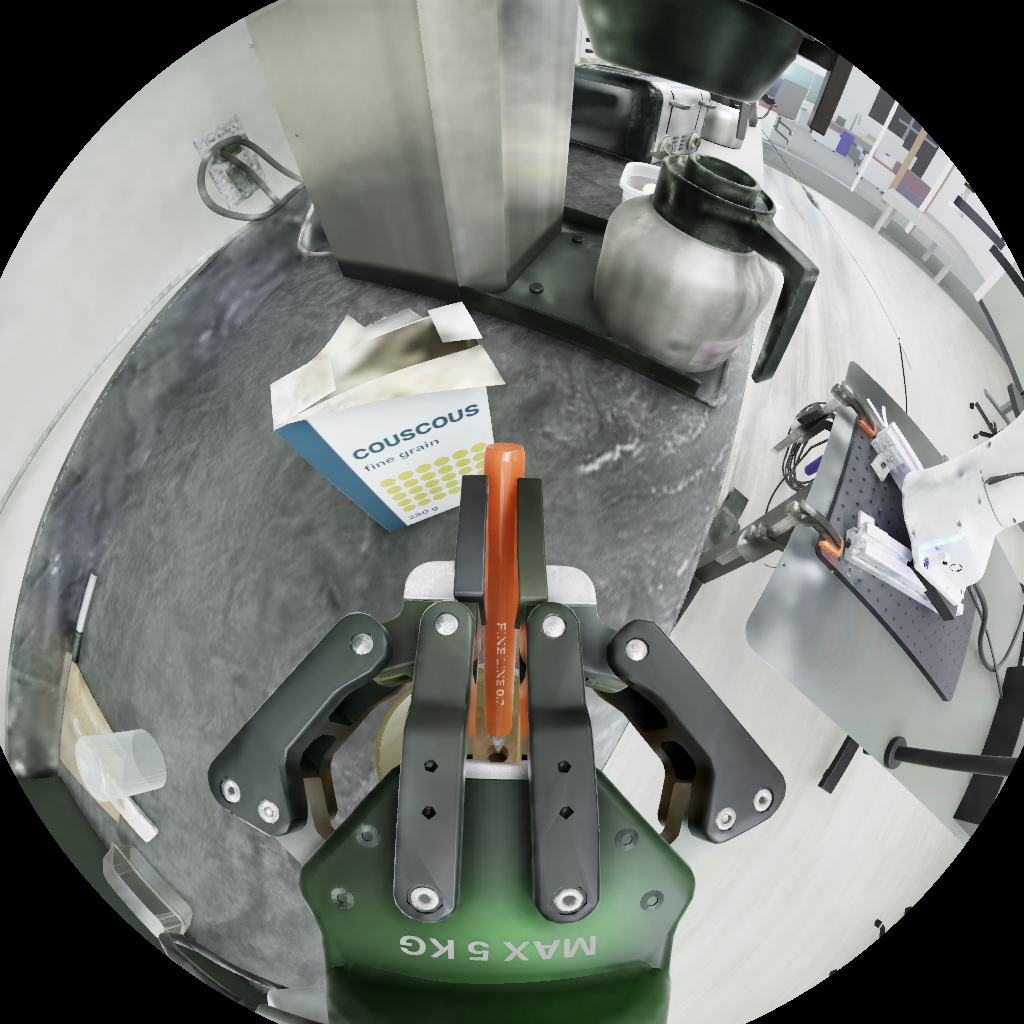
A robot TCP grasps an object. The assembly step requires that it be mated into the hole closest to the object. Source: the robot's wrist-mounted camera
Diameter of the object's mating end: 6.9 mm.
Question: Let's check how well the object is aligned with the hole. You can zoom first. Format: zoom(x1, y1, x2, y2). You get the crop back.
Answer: zoom(450, 710, 550, 810)
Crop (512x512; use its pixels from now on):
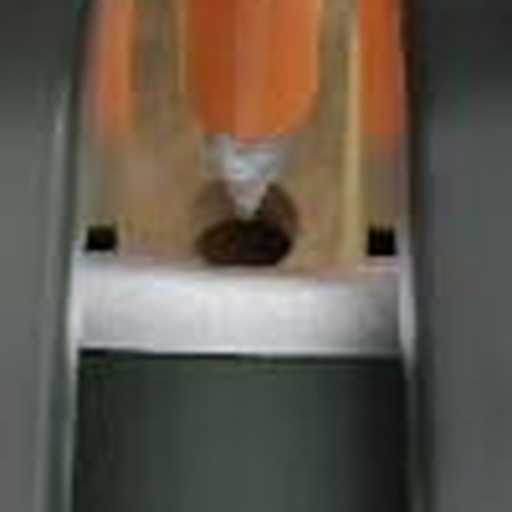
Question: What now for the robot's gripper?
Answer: Swing the object's tail end 9° toward the viewer, pivoting on its leading end. Shift the object 5.4 mm away from the viewer. Then push it straight in.
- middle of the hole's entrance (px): x=242, y=223
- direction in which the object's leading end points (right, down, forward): [-0.03, 0.93, 0.38]
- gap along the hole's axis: 15.0 mm
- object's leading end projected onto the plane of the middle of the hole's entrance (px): x=245, y=269
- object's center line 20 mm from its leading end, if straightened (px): x=245, y=130
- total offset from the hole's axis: 5.4 mm
